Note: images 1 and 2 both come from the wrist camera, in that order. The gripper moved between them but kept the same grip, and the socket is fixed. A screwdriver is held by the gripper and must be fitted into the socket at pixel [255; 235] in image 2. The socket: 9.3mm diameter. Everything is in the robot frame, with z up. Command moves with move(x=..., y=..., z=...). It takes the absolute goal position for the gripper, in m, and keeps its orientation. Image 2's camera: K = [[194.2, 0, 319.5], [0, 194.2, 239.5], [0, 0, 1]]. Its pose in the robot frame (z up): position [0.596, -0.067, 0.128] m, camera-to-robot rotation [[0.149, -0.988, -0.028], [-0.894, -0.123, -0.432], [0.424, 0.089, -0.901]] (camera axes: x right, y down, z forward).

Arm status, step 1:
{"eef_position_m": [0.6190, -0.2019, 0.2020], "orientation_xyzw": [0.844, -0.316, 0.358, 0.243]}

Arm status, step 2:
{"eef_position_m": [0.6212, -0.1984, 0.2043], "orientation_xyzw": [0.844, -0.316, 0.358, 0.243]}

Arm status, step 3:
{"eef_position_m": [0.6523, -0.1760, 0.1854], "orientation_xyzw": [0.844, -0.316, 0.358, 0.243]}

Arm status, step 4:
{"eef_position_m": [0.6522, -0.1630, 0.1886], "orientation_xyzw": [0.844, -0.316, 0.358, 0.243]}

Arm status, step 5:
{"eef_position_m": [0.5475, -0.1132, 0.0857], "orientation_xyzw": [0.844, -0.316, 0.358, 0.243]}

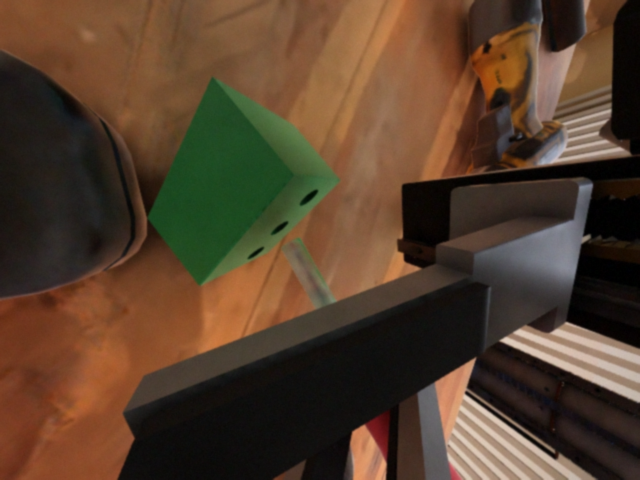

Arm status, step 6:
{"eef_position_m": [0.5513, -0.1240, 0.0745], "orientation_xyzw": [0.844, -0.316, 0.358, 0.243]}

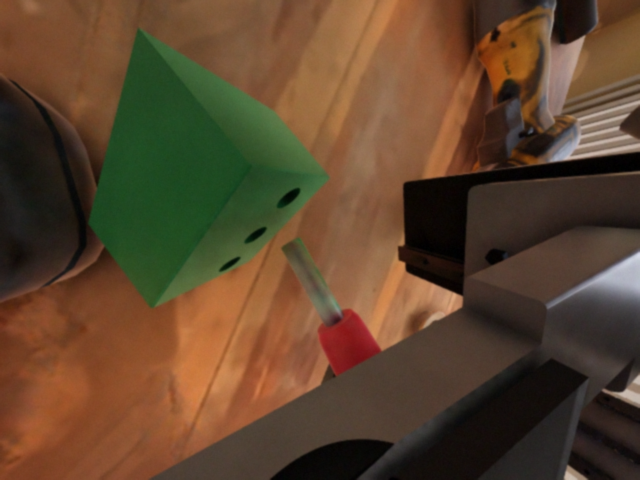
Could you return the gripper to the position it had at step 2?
move(x=0.6212, y=-0.1984, z=0.2043)

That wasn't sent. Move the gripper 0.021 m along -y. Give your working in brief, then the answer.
Now at [0.5513, -0.1240, 0.0745]
Move by [0.0000, -0.0210, 0.0000]
x: 0.5513 + 0.0000 = 0.5513
y: -0.1240 - 0.0210 = -0.1450
z: 0.0745 + 0.0000 = 0.0745
Answer: move(x=0.5513, y=-0.1450, z=0.0745)
